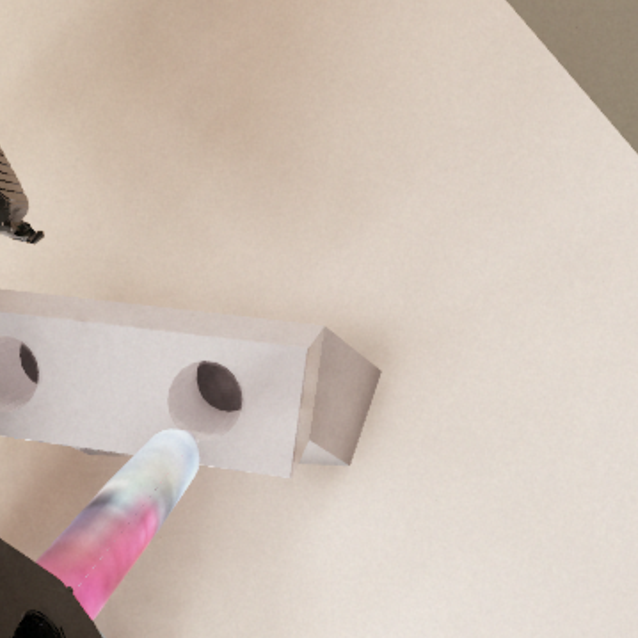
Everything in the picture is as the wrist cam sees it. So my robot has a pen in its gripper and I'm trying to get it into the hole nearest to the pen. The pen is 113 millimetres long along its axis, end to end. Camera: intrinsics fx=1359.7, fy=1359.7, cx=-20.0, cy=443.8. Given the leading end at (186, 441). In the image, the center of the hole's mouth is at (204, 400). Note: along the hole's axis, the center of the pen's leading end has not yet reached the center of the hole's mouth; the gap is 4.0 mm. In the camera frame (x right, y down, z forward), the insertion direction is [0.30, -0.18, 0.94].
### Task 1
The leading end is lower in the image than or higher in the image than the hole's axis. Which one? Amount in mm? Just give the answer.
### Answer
lower, 7.4 mm
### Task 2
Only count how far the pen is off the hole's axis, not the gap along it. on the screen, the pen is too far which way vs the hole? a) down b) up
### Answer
a
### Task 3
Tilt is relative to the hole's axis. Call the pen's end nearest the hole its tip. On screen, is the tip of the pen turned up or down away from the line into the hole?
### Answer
up
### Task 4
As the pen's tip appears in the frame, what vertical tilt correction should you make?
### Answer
Tip tilted down
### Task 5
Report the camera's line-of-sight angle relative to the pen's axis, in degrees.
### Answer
20.7°
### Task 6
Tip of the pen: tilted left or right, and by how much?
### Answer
Right by 3.5°
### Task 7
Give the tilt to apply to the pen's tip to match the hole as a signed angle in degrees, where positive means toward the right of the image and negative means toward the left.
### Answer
-3.5°
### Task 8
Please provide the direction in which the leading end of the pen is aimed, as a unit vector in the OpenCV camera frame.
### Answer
[0.36, -0.28, 0.89]
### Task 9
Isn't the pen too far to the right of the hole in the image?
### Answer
No
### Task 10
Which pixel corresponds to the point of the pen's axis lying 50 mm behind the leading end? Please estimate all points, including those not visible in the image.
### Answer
(114, 528)
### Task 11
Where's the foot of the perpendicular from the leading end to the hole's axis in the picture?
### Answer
(201, 403)
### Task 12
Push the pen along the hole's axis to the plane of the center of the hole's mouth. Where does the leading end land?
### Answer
(189, 437)
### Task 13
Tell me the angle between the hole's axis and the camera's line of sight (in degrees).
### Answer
11.9°
